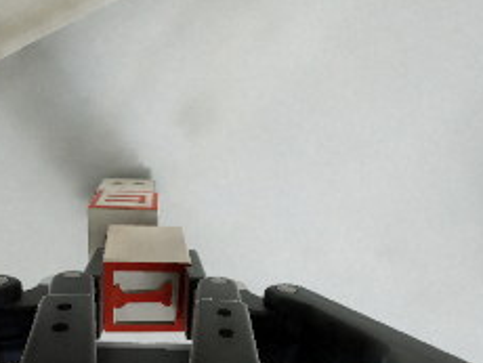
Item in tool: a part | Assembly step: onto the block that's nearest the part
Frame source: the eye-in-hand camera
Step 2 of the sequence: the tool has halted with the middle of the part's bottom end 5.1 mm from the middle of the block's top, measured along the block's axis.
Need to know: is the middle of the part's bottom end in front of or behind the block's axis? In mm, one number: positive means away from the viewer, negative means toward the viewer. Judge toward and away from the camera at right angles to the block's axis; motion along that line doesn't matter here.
3
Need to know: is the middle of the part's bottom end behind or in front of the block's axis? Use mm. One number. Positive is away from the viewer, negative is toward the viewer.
3
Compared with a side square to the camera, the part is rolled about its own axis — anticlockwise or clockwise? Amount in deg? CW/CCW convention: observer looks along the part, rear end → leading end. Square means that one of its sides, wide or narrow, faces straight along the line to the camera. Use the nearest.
clockwise, 3.0°
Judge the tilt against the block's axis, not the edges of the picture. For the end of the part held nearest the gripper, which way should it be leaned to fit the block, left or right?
left
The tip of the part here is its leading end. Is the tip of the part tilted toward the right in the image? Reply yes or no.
no
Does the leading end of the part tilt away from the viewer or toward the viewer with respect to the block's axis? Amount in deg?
toward, 4.8°
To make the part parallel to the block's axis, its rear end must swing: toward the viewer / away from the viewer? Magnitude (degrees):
toward, 4.8°
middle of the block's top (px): (122, 241)
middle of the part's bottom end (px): (144, 257)
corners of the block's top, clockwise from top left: (86, 206), (159, 208), (156, 274), (88, 271)
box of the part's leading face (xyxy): [108, 224, 182, 287]
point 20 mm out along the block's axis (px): (117, 260)
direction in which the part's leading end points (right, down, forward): [-0.08, -0.42, 0.90]
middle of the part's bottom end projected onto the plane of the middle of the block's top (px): (145, 252)
